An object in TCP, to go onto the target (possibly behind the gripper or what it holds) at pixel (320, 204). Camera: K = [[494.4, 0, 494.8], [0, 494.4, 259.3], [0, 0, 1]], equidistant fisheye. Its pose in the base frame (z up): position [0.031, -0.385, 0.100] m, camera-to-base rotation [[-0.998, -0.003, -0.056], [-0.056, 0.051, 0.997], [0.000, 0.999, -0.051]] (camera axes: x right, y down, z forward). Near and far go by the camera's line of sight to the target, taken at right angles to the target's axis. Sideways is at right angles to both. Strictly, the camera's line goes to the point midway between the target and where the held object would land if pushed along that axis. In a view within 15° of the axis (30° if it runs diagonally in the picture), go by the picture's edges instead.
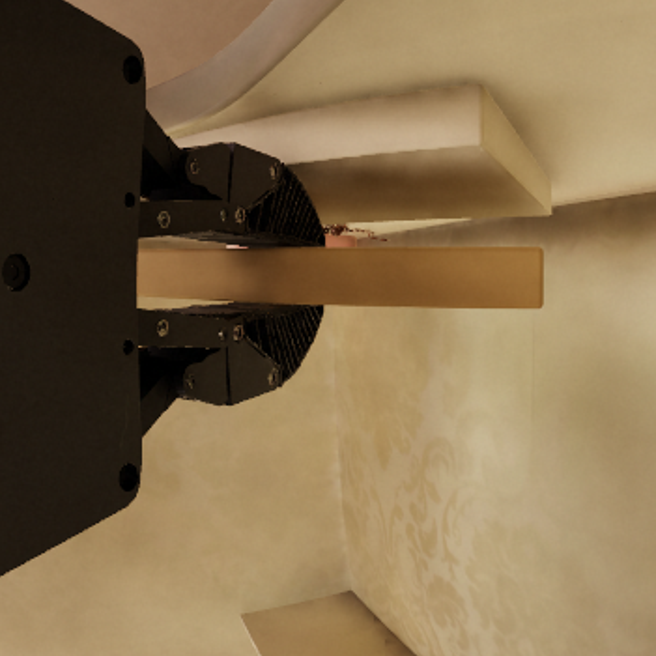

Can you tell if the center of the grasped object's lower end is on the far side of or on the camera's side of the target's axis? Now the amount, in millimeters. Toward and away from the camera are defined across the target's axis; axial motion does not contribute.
Hard to tell from this view: probably between 22.0 mm to the camera's side and 3.0 mm to the far side. I'd look again from closer, or from another side.
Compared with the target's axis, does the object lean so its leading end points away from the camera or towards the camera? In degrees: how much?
1° towards
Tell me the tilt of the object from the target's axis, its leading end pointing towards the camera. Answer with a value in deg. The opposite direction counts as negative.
+1
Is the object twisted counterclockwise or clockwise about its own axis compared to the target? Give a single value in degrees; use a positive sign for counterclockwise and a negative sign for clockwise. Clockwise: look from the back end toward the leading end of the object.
-9
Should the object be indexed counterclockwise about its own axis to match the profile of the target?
Yes
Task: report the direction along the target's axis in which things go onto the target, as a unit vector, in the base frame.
[0.00, 0.00, -1.00]
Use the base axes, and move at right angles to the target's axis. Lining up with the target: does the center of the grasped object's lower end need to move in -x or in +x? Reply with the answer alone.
+x
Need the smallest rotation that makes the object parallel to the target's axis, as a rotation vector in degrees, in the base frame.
[1, 0, 0]
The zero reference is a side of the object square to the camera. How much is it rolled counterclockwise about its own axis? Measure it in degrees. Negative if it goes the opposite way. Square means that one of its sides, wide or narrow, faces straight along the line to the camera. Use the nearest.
+25
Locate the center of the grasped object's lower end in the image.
(322, 256)
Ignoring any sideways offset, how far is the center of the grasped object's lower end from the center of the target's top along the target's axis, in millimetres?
27.5 mm
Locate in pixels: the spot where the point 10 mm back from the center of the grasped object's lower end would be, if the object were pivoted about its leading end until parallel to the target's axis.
(322, 277)
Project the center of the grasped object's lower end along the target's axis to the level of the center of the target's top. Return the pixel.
(324, 199)
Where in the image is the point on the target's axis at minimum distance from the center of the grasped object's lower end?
(318, 258)
